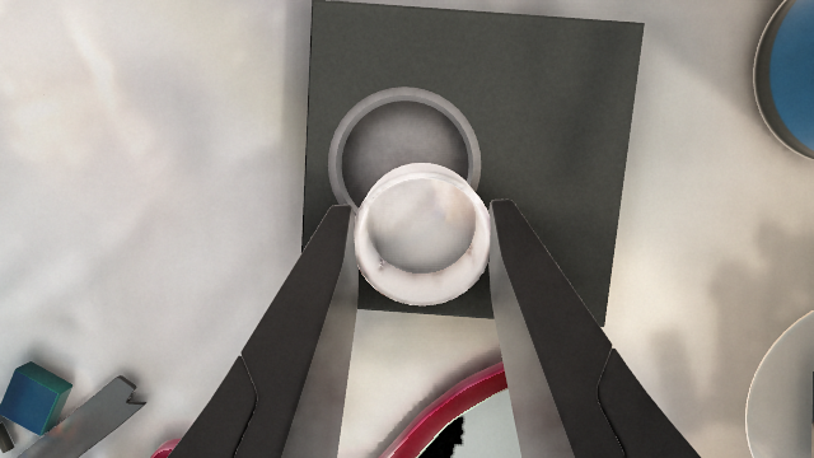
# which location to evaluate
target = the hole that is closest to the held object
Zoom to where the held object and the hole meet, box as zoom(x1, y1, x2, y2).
zoom(170, 8, 620, 458)
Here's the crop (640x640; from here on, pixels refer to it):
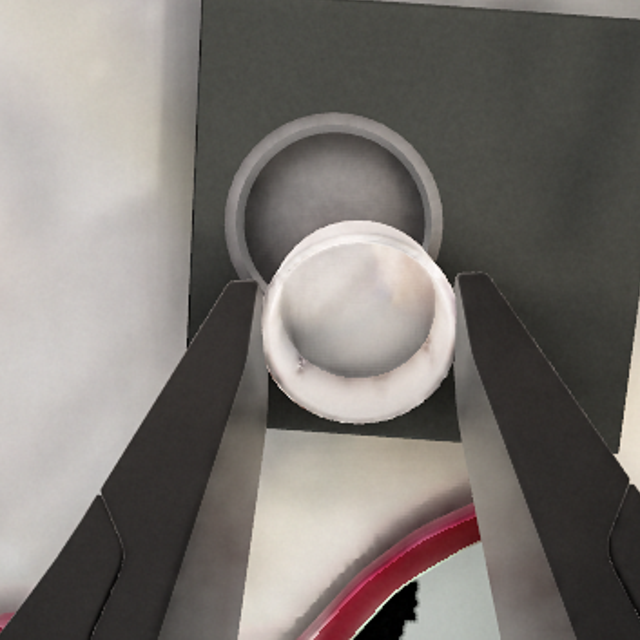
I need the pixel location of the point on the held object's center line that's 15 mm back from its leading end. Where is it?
x=359, y=334
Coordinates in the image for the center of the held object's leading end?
x=357, y=303
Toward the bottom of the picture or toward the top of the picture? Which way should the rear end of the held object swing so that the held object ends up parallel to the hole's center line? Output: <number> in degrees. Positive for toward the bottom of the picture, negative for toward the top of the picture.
-10.0
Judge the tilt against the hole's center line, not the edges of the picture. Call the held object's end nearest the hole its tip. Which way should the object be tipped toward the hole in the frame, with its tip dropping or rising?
dropping
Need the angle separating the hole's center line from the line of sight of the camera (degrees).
1.1°
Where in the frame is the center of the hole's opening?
x=333, y=224
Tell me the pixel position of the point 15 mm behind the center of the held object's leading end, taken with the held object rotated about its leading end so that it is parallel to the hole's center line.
x=359, y=316
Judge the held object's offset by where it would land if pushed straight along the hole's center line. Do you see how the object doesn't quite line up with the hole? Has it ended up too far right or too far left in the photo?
It's ended up too far right.
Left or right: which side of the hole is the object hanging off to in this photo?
right
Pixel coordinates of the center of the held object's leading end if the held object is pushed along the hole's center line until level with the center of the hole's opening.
x=356, y=299
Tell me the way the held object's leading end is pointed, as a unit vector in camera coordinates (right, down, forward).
[0.01, -0.30, 0.95]
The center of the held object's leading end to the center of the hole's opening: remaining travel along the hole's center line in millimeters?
Can't tell exactly when looking along the axis: about 0 to 10 mm. A look from the side would help.
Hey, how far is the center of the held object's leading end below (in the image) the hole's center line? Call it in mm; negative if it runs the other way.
12.6
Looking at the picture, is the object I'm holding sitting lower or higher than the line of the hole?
lower
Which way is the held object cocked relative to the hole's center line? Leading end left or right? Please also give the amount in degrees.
right, 0.1°
